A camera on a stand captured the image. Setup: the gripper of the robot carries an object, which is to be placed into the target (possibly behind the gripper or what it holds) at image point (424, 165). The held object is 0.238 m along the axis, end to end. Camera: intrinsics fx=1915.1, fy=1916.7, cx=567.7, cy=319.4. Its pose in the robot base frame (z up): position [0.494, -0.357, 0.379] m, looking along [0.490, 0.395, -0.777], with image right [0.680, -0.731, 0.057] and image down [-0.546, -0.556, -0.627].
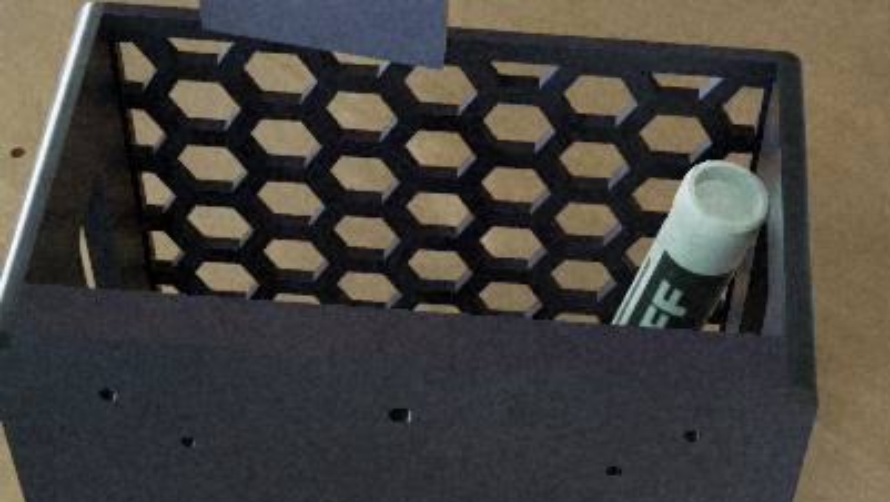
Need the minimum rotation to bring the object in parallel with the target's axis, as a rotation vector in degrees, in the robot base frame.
[-1, 1, 0]
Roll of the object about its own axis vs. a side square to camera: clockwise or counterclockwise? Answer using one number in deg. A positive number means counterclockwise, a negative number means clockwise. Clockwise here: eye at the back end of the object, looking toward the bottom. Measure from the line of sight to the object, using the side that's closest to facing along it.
-16
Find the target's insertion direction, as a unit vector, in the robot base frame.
[0.00, 0.00, -1.00]
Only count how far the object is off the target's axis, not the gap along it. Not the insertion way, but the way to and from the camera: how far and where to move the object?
12.6 mm closer to the camera
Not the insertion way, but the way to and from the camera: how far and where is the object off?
12.6 mm too far from the camera
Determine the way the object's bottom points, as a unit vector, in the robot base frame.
[0.01, 0.03, -1.00]
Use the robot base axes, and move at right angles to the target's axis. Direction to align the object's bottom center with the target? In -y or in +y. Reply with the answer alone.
-y
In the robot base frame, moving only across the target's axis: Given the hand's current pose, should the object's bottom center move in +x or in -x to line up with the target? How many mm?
+x, 3.5 mm
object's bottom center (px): [325, 32]
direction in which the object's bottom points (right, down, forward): [-0.07, 0.61, 0.79]
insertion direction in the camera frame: [-0.06, 0.63, 0.78]
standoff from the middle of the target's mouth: 20.0 mm
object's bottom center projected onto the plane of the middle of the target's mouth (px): [330, 116]
